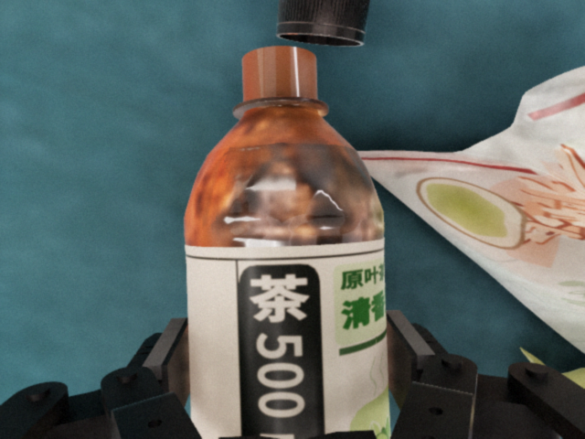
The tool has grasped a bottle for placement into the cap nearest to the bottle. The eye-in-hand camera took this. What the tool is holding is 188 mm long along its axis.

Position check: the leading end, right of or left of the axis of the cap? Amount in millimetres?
13 mm left

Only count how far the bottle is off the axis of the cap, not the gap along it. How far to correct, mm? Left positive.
-13 mm

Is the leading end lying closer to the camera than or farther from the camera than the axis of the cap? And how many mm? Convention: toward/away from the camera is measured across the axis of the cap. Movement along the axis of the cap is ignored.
Unclear from this view: probably between 11 mm closer and 2 mm farther. A closer look or another angle would help.

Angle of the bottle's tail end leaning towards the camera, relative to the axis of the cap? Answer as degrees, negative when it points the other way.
17

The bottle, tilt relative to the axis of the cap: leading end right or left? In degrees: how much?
7 degrees left

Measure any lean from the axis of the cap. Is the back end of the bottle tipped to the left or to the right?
right

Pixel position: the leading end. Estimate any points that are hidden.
(279, 60)

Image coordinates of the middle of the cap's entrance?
(319, 40)

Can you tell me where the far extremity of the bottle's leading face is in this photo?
(280, 73)

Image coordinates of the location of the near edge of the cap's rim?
(322, 35)

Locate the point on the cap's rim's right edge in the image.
(360, 44)

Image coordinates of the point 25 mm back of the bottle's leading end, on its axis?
(281, 134)

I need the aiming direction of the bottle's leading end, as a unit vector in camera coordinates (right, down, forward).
[-0.03, -1.00, -0.01]

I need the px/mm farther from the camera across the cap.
0.3

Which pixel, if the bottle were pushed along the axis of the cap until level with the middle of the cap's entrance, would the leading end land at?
(281, 35)

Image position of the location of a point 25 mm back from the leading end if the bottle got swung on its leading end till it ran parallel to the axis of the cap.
(273, 135)

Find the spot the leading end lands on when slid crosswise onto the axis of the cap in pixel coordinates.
(317, 64)
